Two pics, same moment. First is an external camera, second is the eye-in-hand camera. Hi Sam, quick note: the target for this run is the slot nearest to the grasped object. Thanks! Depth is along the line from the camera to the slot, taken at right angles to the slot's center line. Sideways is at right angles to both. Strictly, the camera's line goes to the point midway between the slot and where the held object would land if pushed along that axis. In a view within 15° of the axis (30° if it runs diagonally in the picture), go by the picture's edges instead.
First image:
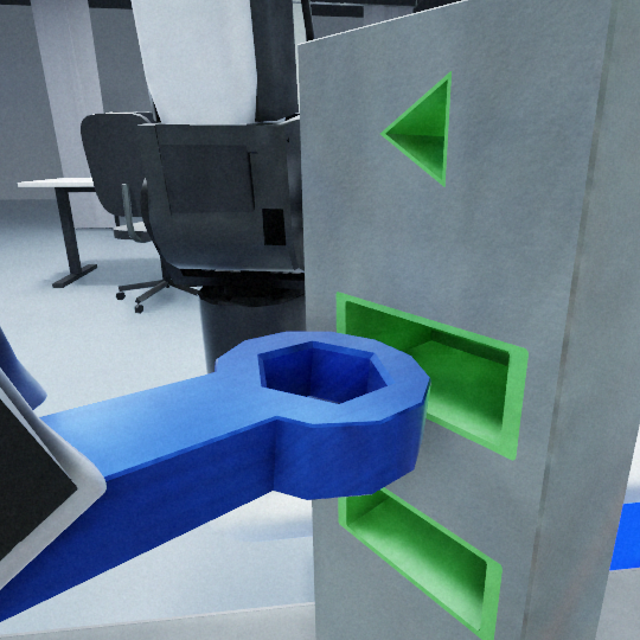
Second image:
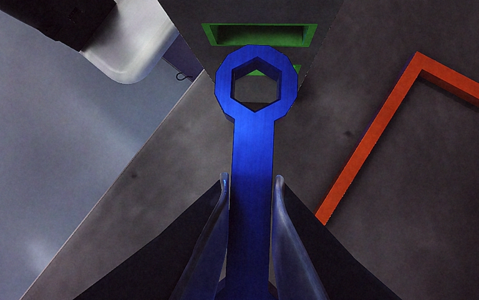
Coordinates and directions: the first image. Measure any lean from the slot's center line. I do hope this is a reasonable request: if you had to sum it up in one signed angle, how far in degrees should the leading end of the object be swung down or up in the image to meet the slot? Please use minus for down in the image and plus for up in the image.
+3°
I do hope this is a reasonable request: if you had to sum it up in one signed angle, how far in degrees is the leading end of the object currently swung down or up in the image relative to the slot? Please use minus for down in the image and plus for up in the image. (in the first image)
-3°
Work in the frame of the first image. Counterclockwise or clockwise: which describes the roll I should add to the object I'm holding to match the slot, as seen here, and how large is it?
Counterclockwise, 3°.
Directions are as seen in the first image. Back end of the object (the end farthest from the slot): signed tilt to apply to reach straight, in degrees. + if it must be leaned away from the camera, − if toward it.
3°
